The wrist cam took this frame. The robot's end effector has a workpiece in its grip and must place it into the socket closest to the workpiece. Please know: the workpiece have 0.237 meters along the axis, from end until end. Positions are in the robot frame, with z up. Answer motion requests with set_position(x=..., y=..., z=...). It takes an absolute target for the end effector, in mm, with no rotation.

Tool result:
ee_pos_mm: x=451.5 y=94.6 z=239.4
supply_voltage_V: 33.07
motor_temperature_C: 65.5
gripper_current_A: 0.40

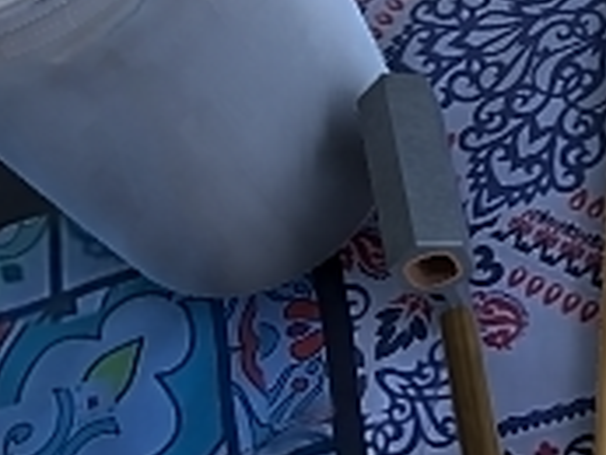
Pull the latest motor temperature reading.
65.5 C
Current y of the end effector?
94.6 mm
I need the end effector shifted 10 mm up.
set_position(x=451.5, y=94.6, z=249.4)
